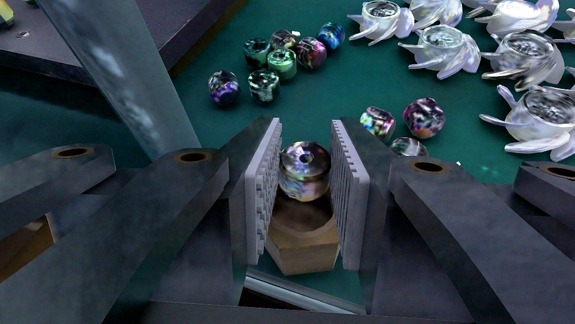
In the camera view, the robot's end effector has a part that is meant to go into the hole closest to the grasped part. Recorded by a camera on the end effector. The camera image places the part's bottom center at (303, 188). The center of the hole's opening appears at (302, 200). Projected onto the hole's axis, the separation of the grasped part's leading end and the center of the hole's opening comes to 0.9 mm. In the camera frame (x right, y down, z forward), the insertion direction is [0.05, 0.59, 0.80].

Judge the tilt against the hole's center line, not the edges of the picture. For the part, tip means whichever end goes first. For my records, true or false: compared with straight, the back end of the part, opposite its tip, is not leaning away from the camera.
False
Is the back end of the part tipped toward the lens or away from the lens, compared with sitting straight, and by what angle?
Away from the lens, 6°
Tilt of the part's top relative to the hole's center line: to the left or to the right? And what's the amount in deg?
Right, 4°
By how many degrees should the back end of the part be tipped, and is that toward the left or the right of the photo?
4°, toward the left.
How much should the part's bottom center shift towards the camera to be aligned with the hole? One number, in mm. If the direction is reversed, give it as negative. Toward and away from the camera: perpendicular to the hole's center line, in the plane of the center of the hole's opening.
5
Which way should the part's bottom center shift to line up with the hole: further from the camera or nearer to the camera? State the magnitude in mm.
Nearer, 5 mm
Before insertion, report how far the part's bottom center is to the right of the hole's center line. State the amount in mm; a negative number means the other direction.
0
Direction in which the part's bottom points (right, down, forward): [-0.01, 0.68, 0.73]
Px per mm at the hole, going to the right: 2.6
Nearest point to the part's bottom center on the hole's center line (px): (302, 199)
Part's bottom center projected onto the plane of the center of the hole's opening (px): (303, 189)
